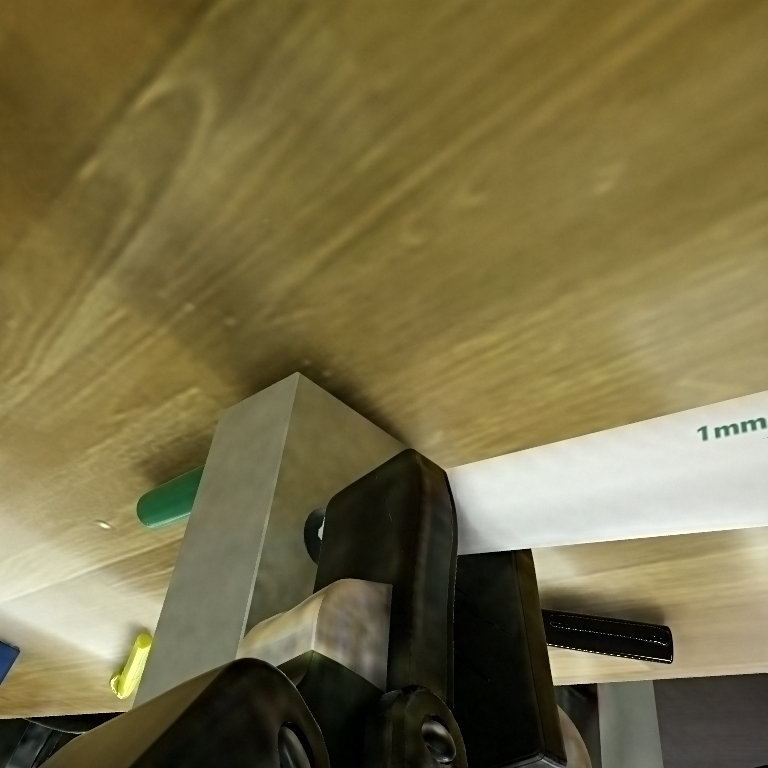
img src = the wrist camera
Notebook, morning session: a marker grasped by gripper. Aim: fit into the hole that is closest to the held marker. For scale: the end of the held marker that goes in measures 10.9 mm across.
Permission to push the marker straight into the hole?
No. Tilt the marker's back end 4 degrees up in the image and 9 degrees farther from the camera, pivoting on its leading end. Shift the marker 1.1 mm down in the image and 3.8 mm farther from the camera. Then guide it straight in.

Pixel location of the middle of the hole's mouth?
(326, 537)

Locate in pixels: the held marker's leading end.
(321, 533)

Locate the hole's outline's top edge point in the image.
(319, 507)

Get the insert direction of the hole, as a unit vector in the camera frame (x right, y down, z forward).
[-0.75, 0.34, 0.56]

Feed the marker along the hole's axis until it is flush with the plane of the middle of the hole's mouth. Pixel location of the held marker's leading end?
(313, 536)
